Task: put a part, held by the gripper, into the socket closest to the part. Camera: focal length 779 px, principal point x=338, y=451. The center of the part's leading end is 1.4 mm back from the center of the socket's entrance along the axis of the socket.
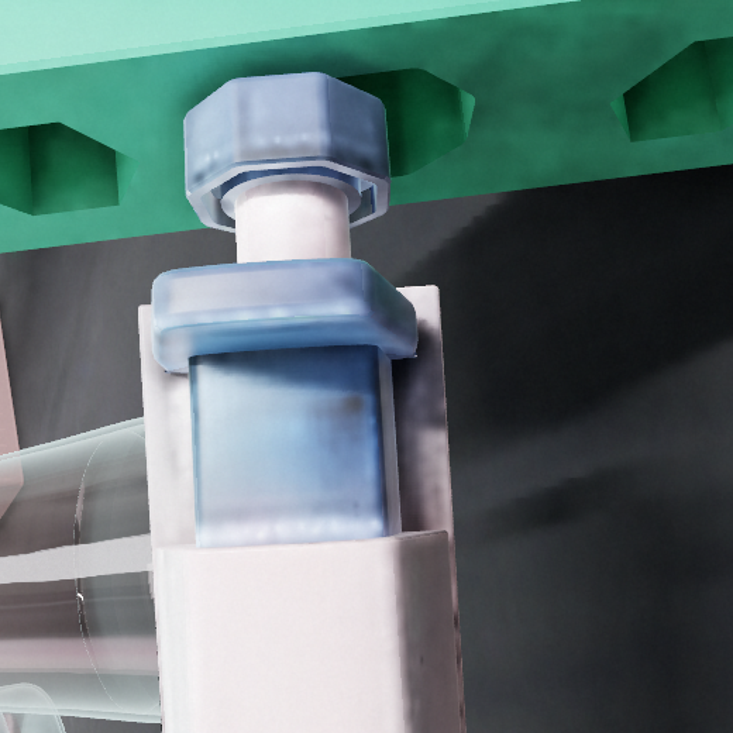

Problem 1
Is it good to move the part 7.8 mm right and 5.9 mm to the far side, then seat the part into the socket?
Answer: Not yet. Swing the part's back end 3° right and 3° to the near side, pivoting on its leading end. Then make that move, and slide it straight in.
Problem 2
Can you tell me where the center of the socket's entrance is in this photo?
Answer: x=372, y=133
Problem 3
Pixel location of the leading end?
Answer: x=287, y=124
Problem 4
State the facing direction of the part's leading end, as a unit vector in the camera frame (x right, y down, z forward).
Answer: [-0.06, -1.00, 0.07]
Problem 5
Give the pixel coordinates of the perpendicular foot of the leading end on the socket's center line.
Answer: x=374, y=147
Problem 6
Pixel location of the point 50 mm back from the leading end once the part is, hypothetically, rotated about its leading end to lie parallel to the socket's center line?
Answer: x=348, y=699
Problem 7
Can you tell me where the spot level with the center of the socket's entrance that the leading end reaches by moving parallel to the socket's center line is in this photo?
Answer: x=285, y=109
